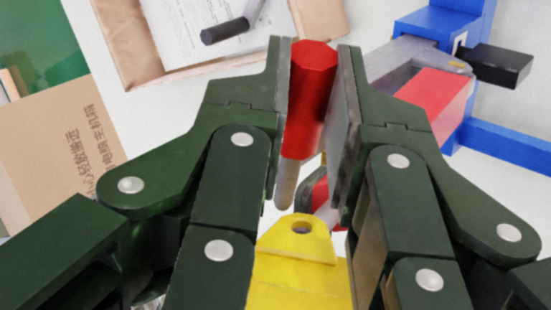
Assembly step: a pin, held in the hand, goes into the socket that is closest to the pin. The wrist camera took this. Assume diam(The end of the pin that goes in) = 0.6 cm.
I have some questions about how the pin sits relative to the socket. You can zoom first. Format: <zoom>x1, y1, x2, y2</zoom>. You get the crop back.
<zoom>210, 90, 380, 260</zoom>
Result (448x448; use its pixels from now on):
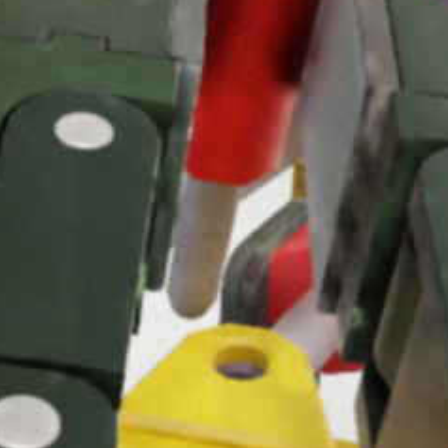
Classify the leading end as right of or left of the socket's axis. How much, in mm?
left, 6 mm
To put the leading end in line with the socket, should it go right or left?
right
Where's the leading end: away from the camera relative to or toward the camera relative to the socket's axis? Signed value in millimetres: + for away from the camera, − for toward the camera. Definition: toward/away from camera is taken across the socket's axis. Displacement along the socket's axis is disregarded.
6
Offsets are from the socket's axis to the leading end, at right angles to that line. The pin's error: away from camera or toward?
Away from the camera.
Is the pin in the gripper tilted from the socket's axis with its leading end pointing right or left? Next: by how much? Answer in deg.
left, 6°
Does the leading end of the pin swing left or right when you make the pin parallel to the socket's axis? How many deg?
right, 6°
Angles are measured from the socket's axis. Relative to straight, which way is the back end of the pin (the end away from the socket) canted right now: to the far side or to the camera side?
Camera side
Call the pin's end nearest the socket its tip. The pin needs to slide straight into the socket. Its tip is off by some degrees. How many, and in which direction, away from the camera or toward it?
14 degrees, away from the camera.
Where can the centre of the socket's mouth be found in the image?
(241, 359)
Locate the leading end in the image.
(189, 304)
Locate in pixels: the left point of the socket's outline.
(212, 357)
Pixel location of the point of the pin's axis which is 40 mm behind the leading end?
(243, 41)
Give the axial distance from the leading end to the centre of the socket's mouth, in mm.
2 mm
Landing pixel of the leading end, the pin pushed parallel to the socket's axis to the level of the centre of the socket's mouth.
(188, 321)
